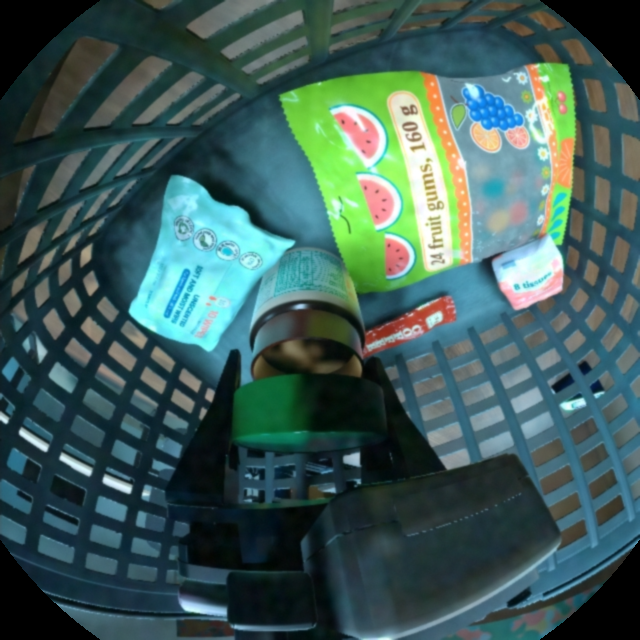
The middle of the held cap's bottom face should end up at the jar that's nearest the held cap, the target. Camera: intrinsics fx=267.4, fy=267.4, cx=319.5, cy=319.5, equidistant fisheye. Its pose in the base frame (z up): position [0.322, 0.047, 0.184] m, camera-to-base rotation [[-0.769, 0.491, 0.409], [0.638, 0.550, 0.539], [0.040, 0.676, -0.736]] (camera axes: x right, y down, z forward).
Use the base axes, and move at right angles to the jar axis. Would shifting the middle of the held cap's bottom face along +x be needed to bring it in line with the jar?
yes

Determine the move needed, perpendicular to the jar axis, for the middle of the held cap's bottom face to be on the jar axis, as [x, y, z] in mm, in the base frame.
[4.3, 4.7, 0.0]

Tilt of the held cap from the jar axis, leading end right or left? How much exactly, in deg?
left, 1°

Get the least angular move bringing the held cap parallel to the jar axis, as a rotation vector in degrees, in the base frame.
[11, -8, 0]

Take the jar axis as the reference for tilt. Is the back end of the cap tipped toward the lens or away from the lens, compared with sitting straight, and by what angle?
Away from the lens, 13°

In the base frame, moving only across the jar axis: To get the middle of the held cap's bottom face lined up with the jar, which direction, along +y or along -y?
+y

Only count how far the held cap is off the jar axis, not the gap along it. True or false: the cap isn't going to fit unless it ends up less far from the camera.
False
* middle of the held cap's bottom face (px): (308, 401)
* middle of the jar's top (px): (307, 376)
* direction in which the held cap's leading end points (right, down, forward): [-0.05, -0.83, 0.56]
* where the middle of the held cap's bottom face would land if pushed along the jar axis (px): (308, 368)
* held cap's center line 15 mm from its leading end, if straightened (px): (309, 431)
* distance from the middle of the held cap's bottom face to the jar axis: 6.4 mm
